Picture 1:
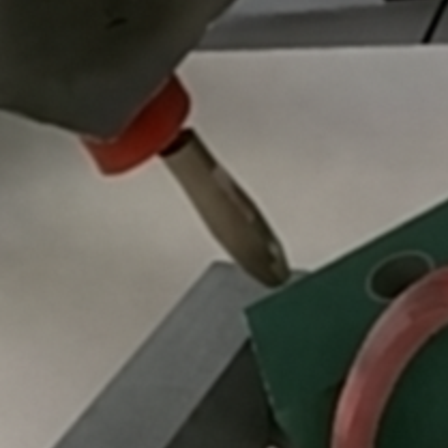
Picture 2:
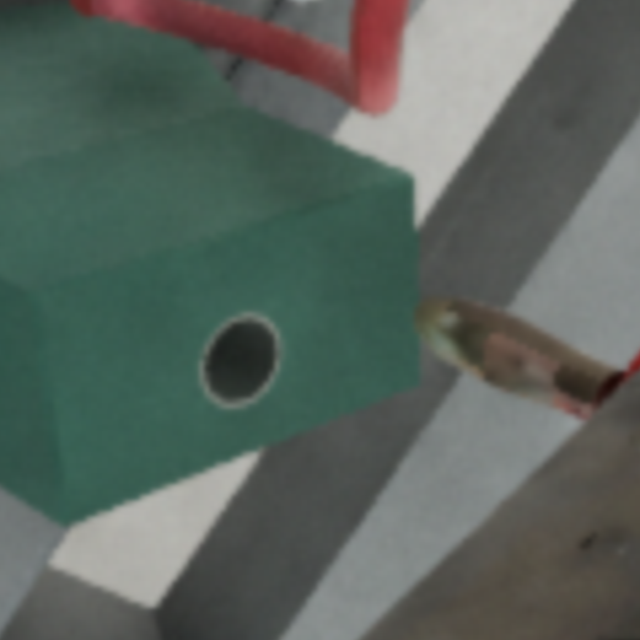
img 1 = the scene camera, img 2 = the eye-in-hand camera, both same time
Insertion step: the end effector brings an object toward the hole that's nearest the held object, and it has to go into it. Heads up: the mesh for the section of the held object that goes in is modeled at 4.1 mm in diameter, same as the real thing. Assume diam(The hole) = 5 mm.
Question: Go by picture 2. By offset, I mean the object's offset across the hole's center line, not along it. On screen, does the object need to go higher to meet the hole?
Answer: No

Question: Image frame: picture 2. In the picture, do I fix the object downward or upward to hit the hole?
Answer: Fix it downward in the picture.

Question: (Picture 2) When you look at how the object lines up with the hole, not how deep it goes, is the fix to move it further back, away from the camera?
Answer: No

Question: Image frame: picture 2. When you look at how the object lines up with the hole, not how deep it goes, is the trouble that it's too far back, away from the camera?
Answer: Yes
